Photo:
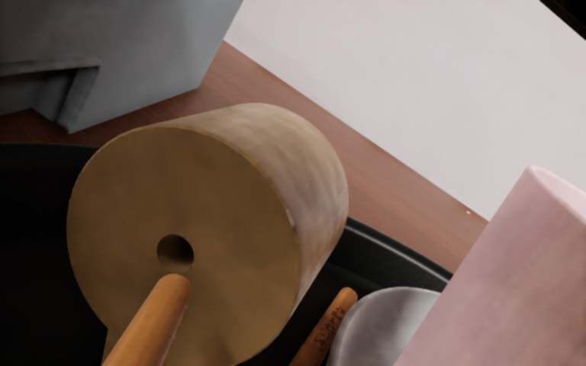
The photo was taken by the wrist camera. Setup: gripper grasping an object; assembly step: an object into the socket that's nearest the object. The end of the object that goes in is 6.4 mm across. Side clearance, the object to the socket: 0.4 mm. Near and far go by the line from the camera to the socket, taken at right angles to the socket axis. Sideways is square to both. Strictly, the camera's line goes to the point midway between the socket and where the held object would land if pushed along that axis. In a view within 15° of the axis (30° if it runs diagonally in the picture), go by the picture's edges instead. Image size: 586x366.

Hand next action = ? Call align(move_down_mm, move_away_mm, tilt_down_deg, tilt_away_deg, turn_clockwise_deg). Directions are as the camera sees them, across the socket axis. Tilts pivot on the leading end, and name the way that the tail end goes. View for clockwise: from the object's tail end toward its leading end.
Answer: align(-4.4, 4.0, -10, 12, 0)
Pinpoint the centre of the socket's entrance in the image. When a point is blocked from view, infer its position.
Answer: (175, 254)
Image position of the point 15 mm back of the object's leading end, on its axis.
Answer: (149, 335)
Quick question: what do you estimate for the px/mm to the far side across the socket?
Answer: 4.8
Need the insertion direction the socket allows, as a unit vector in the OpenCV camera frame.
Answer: [0.28, -0.22, 0.93]
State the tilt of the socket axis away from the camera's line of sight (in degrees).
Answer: 35°
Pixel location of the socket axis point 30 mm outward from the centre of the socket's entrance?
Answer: (61, 335)
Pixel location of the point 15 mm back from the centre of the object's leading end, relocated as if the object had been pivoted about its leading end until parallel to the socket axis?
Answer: (120, 333)
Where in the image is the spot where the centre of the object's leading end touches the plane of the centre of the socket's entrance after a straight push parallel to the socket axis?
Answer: (205, 262)
